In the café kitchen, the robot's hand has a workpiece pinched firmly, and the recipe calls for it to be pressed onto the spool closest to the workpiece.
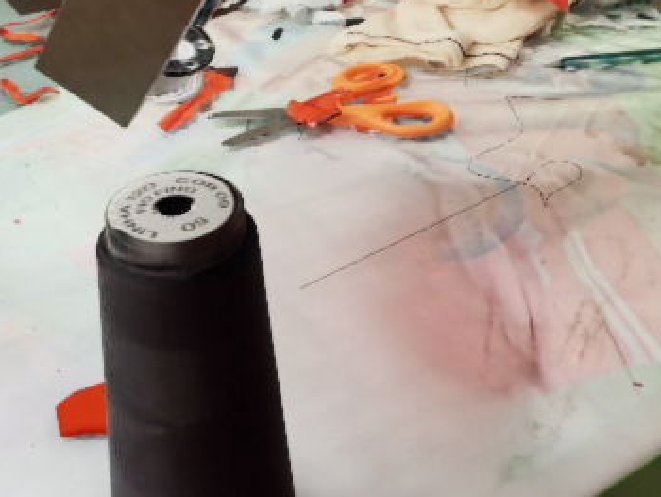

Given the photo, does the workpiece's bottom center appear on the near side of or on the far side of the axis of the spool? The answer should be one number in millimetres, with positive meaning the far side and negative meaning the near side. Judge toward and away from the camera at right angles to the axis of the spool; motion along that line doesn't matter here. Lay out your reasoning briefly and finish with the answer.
Bottom at (157, 75), spool at (174, 206)
Gap along the axis ≈ 29.6 mm
Pushed straight on, it lands at (167, 188)
Its miss has a component of 18.2 px to the far side
Scale that way ≈ 2.31 px/mm
Offset = 18.2 / 2.31 = 7.9 mm
Answer: 7.9
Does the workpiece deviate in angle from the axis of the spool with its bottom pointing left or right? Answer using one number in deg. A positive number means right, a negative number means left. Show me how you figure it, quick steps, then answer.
Bottom at (157, 75)
10 mm back along its center line: (165, 39)
If it were straight, that would be at (153, 33)
The difference has a component of 11.9 px right
At about 4.65 px/mm, that's 11.9 / 4.65 = 2.6 mm
Its upper end leans asin(2.6 / 10) = 15° that way, so its bottom points left
Answer: -15
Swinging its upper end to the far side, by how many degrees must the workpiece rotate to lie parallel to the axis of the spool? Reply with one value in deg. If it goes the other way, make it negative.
15
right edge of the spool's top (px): (243, 198)
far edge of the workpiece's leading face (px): (157, 46)
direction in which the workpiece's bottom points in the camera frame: [-0.26, 0.78, 0.57]
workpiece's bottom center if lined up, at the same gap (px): (163, 89)
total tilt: 21 degrees
